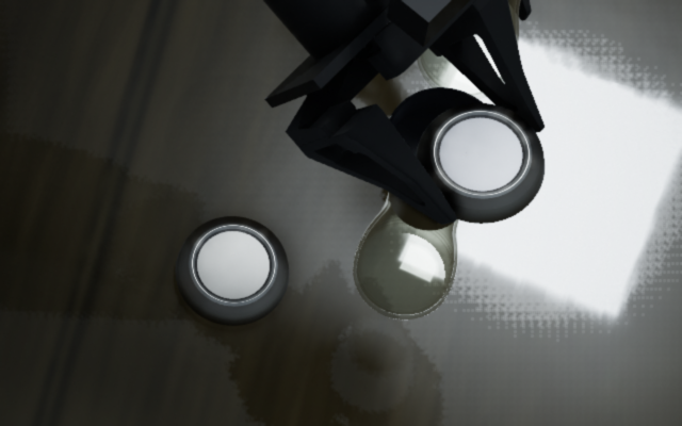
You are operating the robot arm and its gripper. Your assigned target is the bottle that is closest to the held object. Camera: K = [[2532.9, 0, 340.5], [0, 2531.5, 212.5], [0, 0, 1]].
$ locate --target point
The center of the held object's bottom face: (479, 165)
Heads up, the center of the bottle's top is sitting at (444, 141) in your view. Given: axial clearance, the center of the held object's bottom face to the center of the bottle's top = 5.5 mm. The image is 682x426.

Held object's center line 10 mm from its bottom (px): (480, 156)
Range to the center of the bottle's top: 125.5 cm
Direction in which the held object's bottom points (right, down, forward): [-0.01, 0.44, 0.90]
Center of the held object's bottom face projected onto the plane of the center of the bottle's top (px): (478, 169)
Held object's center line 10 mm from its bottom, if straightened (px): (482, 157)

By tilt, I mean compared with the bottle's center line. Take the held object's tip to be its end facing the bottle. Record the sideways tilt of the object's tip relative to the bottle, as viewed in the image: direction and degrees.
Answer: Right, 6°

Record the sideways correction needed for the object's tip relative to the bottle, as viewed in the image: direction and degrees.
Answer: Left, 6°

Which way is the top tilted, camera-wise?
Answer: Away from the camera.

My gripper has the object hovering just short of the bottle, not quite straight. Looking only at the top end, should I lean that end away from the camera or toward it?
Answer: Toward the camera.

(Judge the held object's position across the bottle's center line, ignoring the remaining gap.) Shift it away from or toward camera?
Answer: Away

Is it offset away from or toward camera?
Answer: Toward

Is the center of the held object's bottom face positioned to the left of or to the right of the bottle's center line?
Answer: Right
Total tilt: 6°
